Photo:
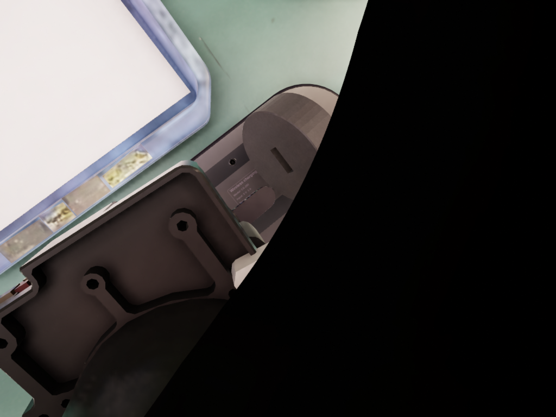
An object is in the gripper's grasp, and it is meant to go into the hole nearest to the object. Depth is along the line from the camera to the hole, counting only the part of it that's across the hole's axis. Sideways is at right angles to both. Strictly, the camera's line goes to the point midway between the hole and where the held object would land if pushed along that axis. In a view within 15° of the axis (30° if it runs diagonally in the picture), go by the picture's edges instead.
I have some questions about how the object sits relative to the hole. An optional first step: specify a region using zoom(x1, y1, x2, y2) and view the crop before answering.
zoom(210, 120, 330, 240)
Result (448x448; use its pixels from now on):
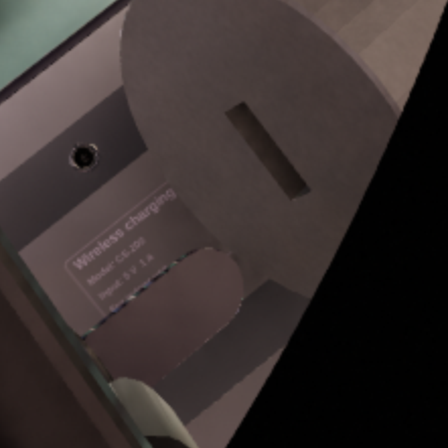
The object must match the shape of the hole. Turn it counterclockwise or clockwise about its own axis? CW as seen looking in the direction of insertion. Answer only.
counterclockwise
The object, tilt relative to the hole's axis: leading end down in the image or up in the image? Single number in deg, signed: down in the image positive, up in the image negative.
4
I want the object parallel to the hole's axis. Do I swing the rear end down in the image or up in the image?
down
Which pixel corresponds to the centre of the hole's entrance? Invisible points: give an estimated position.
[267, 152]
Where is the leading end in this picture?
[235, 265]
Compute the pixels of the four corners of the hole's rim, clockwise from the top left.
[224, 112], [244, 101], [312, 191], [290, 200]
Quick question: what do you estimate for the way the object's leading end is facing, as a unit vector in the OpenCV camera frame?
[0.70, -0.60, 0.39]
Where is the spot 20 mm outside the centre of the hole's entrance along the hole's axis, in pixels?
[184, 228]
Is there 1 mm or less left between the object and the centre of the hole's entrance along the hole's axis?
no
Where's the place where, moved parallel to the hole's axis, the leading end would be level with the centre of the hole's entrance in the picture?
[300, 202]
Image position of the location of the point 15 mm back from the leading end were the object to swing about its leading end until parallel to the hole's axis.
[170, 326]
